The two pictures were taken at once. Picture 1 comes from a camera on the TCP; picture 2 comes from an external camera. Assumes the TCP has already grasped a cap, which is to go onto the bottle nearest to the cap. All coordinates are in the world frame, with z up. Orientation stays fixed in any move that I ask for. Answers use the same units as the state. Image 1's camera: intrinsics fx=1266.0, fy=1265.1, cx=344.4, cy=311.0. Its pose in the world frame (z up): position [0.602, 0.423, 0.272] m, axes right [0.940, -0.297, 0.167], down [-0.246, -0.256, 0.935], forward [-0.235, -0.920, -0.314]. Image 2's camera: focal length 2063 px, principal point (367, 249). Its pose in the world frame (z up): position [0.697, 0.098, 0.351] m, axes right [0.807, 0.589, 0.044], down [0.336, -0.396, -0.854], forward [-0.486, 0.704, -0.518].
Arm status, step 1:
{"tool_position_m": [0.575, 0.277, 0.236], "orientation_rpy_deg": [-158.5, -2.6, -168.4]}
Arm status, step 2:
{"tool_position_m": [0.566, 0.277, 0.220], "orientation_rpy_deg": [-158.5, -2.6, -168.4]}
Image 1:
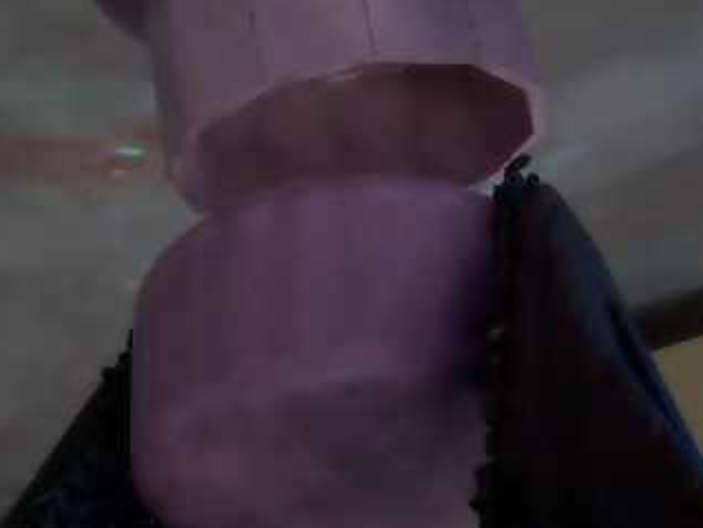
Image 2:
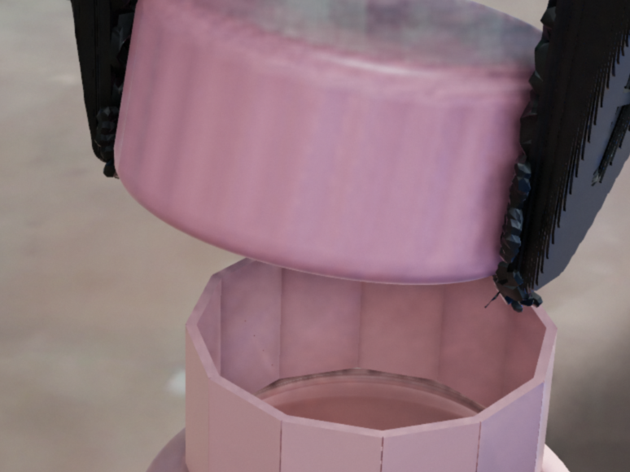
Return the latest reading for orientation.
[-158.5, -2.6, -168.4]
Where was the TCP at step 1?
[0.575, 0.277, 0.236]
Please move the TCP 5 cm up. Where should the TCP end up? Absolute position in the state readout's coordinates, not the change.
[0.566, 0.277, 0.270]
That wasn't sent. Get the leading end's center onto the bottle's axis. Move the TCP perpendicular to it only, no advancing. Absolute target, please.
[0.571, 0.281, 0.220]
